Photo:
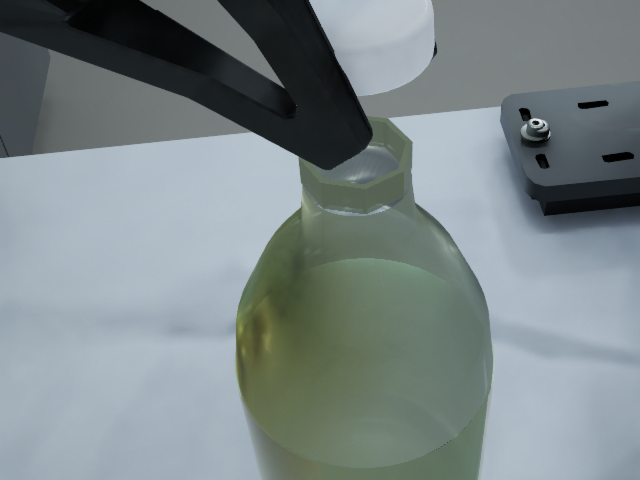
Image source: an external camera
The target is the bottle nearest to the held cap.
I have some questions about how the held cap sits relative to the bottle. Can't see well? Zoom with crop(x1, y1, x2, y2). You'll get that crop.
crop(220, 0, 480, 260)
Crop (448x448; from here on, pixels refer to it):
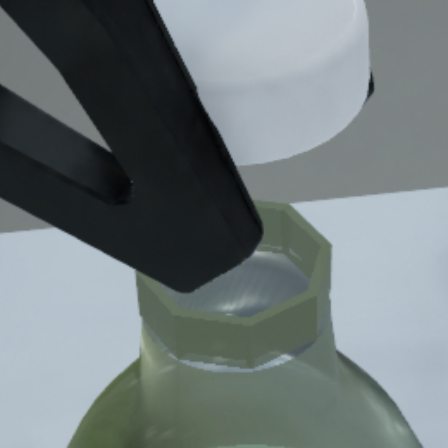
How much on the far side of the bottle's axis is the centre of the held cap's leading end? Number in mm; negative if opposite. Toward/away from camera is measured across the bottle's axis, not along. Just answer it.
7.4
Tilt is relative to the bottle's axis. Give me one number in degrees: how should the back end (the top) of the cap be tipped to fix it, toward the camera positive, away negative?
+2.0°
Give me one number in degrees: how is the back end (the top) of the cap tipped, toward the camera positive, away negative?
-2.0°
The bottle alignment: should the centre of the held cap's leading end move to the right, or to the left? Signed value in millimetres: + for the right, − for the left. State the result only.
-2.0
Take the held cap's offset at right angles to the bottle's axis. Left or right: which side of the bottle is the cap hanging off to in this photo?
right
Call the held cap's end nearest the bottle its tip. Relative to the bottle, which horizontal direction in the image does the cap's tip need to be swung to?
Left
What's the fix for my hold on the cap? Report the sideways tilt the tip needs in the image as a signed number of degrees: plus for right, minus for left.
-2.9°
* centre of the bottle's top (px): [234, 257]
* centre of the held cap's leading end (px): [243, 96]
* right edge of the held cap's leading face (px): [369, 84]
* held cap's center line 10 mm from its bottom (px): [236, 26]
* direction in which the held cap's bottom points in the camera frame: [0.11, 0.70, 0.70]
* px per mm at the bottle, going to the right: 7.6
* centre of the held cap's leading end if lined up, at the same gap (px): [228, 133]
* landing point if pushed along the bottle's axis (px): [247, 220]
